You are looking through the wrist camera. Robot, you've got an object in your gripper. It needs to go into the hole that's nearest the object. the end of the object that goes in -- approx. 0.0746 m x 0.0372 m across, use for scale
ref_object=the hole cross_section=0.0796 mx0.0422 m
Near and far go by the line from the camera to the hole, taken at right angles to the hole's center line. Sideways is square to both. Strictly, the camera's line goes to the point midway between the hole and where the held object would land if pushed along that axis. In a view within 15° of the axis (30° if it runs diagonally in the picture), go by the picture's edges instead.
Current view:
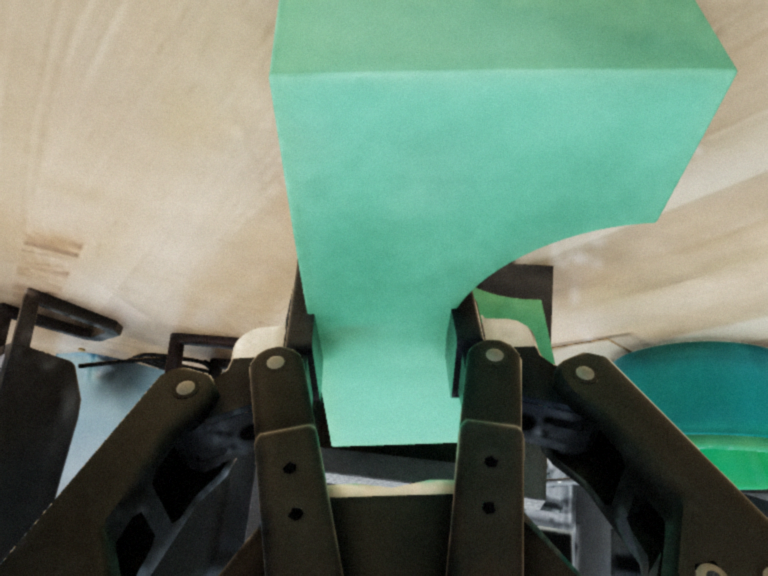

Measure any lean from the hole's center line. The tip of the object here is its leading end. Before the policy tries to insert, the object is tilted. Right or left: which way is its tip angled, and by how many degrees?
Left, 14 degrees

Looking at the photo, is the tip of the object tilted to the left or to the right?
To the left.

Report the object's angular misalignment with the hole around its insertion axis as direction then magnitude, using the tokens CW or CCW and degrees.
CCW 11

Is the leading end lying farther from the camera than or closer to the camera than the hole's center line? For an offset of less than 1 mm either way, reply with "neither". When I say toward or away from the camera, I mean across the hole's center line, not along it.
closer

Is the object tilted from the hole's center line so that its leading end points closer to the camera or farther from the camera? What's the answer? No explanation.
closer

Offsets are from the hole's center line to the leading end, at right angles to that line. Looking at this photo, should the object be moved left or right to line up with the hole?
It should be moved left.

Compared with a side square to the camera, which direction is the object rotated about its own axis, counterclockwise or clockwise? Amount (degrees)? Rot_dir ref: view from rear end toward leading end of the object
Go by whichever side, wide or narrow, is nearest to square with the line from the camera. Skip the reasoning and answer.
12° counterclockwise
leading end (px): (431, 396)
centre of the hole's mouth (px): (397, 402)
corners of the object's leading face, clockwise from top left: (333, 356), (522, 351), (539, 441), (331, 447)
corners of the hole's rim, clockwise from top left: (312, 344), (501, 360), (494, 467), (293, 444)
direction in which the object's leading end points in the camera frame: [-0.01, 0.59, 0.81]
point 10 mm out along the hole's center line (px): (393, 395)
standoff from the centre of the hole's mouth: 15.0 mm
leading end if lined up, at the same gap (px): (391, 392)
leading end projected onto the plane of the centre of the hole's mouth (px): (435, 406)
